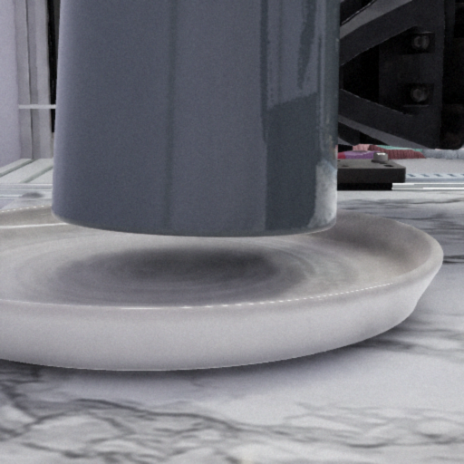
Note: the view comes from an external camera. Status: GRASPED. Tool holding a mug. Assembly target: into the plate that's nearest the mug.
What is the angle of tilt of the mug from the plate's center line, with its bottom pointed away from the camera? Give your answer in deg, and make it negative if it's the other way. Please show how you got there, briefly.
If it were straight, the mug would be seen about 80° from end-on
It's seen about 84° from end-on
Its top leans 84 - 80 = 4° away from the camera, so its bottom points toward the camera
Final answer: -4

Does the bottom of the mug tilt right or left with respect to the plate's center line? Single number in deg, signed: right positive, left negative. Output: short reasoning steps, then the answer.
Bottom at (194, 219)
50 mm back along its center line: (199, 70)
If it were straight, that would be at (193, 70)
The difference has a component of 5.7 px right
At about 3.0 px/mm, that's 5.7 / 3.0 = 1.9 mm
Its top leans asin(1.9 / 50) = 2° that way, so its bottom points left
Final answer: -2

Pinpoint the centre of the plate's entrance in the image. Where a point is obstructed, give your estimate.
(165, 235)

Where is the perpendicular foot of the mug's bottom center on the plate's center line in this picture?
(165, 219)

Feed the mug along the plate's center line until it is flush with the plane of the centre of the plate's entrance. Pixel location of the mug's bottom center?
(194, 235)
